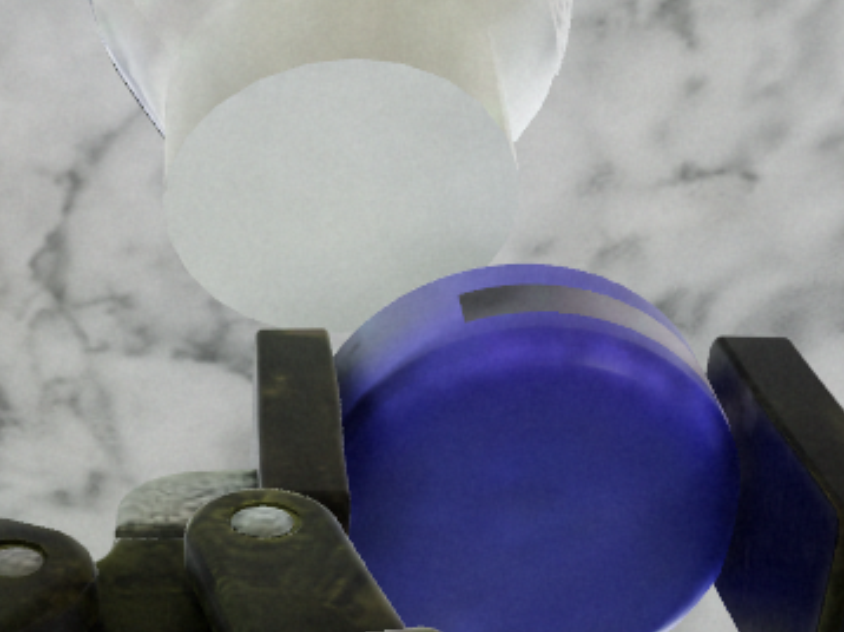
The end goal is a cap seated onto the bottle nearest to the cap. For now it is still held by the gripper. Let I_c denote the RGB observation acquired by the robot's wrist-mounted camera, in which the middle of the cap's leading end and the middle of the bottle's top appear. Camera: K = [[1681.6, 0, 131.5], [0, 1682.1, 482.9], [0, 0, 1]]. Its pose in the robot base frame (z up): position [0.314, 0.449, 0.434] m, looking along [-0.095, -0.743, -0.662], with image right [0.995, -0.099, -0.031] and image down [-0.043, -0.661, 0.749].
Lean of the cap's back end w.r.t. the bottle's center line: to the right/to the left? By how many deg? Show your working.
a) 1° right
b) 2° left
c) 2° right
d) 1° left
Leading end at (502, 437)
10 mm back along its center line: (516, 490)
If it were straight, that would be at (513, 512)
The difference has a component of 4.1 px to the right
At about 10.6 px/mm, that's 4.1 / 10.6 = 0.4 mm
Its back end leans asin(0.4 / 10) = 2° that way, so its leading end points to the left
So: c

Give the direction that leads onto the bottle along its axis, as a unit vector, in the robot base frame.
[0.00, 0.00, -1.00]

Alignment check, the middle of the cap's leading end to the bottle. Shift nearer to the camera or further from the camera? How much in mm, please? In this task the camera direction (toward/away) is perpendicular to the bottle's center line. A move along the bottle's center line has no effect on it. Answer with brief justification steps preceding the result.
Leading end at (502, 437), bottle at (340, 207)
Gap along the axis ≈ 19.9 mm
Pushed straight on, it lands at (481, 304)
Its miss has a component of 115.7 px further from the camera
Scale that way ≈ 7.12 px/mm
Offset = 115.7 / 7.12 = 16.2 mm
So: Nearer, 16.2 mm

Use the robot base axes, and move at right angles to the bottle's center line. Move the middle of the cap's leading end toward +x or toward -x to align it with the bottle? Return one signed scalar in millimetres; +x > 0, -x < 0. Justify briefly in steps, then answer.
Move to the right ≈ -13.3 mm, along [0.99, 0.11, 0.00]
Move further from the camera ≈ -16.2 mm, along [0.11, -0.99, 0.00]
x: -13.3 × 0.99 + -16.2 × 0.11 = -14.9 mm
So: -14.9

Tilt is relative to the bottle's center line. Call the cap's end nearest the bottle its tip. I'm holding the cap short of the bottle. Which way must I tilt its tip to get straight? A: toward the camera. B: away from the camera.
A

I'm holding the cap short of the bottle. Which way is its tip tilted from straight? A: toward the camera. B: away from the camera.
B

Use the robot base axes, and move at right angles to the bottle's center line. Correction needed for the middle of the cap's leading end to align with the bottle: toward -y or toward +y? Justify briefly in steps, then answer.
Move to the right ≈ -13.3 mm, along [0.99, 0.11, 0.00]
Move further from the camera ≈ -16.2 mm, along [0.11, -0.99, 0.00]
y: -13.3 × 0.11 + -16.2 × -0.99 = 14.6 mm
So: +y

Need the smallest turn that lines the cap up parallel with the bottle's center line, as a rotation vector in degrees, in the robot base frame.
[17, 0, 0]

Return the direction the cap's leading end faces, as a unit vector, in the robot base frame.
[-0.01, -0.29, -0.96]

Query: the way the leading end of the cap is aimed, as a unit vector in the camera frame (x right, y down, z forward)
[0.05, -0.53, 0.85]

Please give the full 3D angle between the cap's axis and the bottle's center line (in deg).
17°
